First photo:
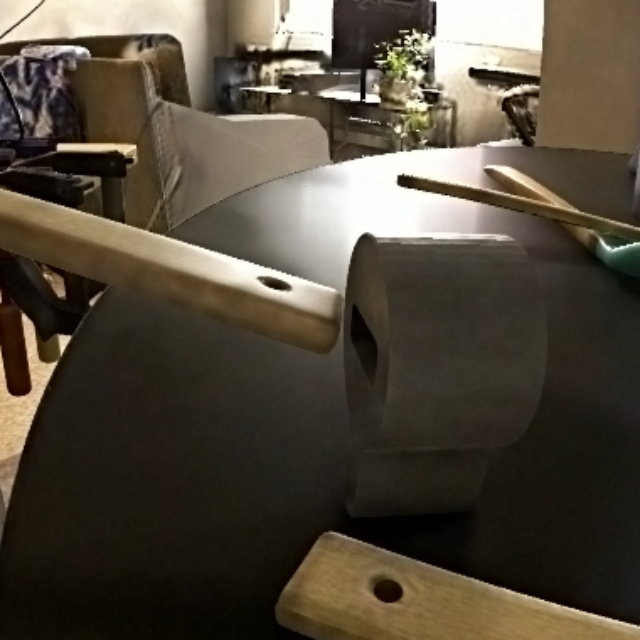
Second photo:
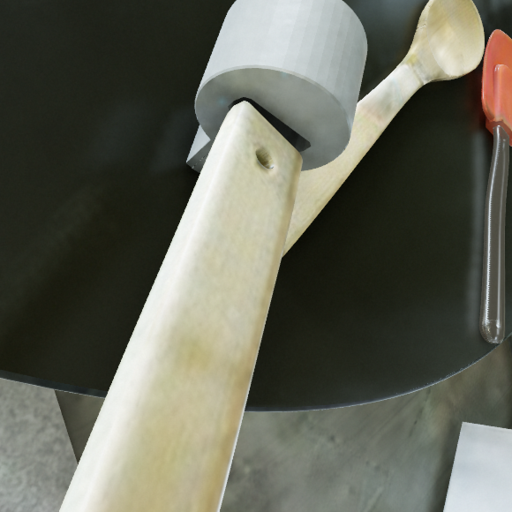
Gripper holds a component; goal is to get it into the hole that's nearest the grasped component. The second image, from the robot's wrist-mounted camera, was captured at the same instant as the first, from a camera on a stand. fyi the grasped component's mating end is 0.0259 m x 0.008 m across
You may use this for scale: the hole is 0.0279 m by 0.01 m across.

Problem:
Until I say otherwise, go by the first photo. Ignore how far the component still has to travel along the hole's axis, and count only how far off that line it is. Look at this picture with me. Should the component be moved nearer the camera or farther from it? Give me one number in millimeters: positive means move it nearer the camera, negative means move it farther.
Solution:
+0.8 mm

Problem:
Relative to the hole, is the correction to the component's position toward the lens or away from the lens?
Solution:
Toward the lens

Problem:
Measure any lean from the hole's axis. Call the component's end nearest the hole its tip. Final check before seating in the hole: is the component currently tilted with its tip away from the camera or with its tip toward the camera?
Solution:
It is tilted with its tip 5° toward the camera.

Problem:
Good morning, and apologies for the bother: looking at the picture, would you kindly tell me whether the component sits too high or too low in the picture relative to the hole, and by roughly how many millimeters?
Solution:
Too high, by 4.0 mm

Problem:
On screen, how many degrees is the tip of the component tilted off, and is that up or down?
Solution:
17°, down
